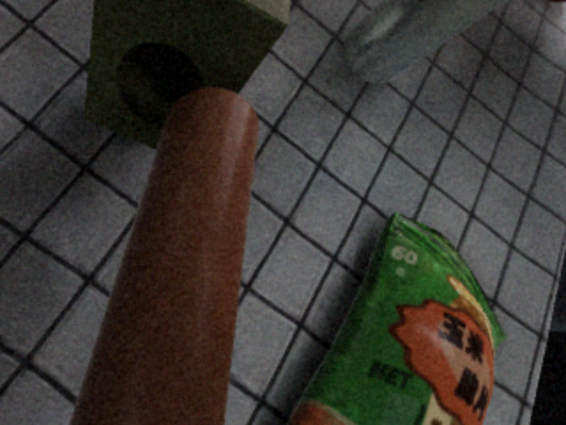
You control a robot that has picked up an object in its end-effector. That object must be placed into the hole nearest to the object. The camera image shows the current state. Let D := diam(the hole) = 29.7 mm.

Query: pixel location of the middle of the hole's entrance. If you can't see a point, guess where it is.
(159, 90)
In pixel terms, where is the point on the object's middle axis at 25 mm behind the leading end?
(194, 199)
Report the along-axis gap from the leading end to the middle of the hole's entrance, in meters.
0.0155
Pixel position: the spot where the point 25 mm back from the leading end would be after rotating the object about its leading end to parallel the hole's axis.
(194, 199)
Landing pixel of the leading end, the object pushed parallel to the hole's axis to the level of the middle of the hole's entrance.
(219, 91)
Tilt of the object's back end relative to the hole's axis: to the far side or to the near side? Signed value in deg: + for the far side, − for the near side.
0
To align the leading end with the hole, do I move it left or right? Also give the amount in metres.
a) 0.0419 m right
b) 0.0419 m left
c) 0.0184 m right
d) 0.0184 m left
d
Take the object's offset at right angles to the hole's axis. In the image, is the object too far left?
No
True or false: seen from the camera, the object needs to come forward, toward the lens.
False
